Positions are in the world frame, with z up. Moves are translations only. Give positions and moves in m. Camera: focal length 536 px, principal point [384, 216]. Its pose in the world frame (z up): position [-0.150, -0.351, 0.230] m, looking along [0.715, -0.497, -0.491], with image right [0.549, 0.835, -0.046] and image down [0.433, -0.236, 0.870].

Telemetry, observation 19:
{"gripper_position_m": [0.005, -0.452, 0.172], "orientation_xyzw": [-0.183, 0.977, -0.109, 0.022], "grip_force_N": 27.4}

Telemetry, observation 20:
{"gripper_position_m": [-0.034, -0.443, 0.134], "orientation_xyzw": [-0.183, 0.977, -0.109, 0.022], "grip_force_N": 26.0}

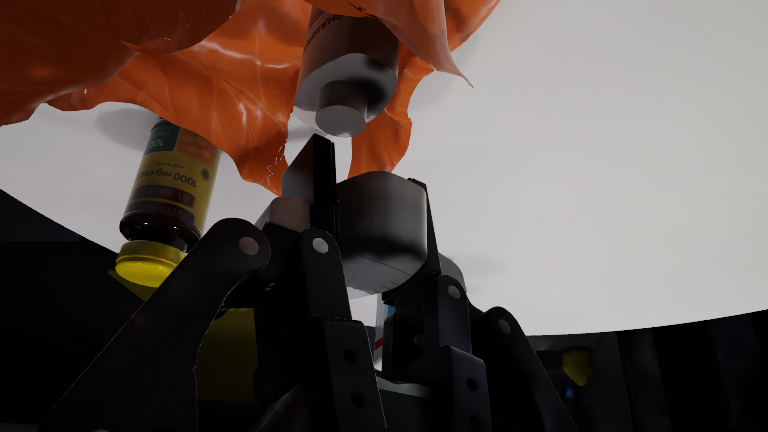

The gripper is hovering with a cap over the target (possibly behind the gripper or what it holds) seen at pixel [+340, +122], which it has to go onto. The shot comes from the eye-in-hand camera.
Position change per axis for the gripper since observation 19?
[-0.039, 0.009, -0.038]
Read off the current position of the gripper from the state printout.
[-0.034, -0.443, 0.134]
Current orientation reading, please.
[-0.183, 0.977, -0.109, 0.022]
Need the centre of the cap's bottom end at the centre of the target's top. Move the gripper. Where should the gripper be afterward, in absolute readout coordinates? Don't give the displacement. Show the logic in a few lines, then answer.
Now at [-0.034, -0.443, 0.134]
Move by [-0.001, -0.012, -0.039]
x: -0.034 - 0.001 = -0.035
y: -0.443 - 0.012 = -0.455
z: 0.134 - 0.039 = 0.095
So: [-0.035, -0.455, 0.095]
